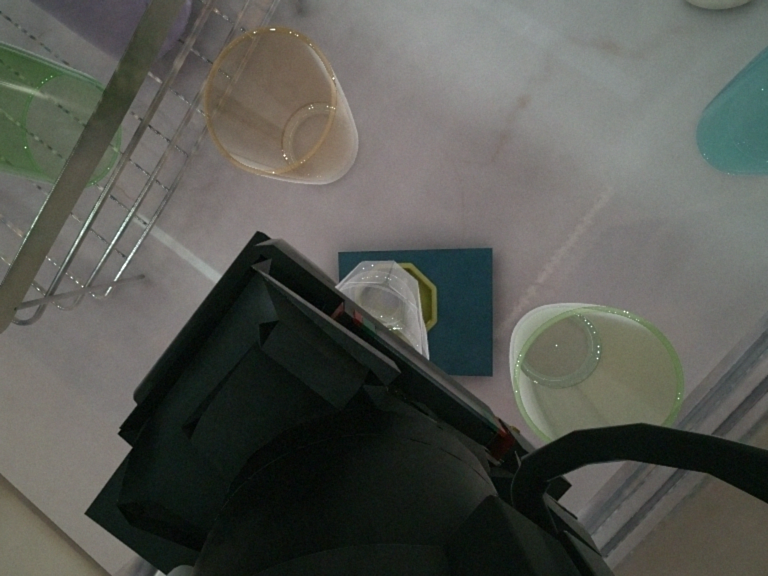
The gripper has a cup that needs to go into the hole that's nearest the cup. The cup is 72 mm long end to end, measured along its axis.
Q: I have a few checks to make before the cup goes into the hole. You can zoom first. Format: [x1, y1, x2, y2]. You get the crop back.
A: [310, 220, 470, 380]
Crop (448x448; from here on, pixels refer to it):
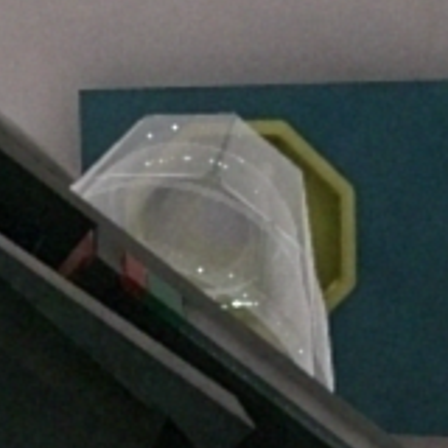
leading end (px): (199, 211)
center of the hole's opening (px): (237, 237)
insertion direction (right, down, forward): [0.19, -0.08, 0.98]
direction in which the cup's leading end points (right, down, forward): [0.15, -0.43, 0.89]
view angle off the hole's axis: 12°

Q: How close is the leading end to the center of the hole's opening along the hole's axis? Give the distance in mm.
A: Can't tell exactly from nearly end-on: about 10 to 36 mm. A side view would settle it.
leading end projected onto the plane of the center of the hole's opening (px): (220, 199)

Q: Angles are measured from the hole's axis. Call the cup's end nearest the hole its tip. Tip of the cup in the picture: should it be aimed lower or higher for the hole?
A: lower

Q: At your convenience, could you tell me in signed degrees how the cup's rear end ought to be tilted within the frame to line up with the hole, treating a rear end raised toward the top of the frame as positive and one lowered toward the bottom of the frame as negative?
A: +21°

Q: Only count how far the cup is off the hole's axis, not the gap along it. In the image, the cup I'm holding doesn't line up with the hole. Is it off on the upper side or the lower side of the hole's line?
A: upper

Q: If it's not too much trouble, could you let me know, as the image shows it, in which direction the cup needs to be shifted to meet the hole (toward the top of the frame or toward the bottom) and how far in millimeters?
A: Toward the bottom of the frame, 9 mm
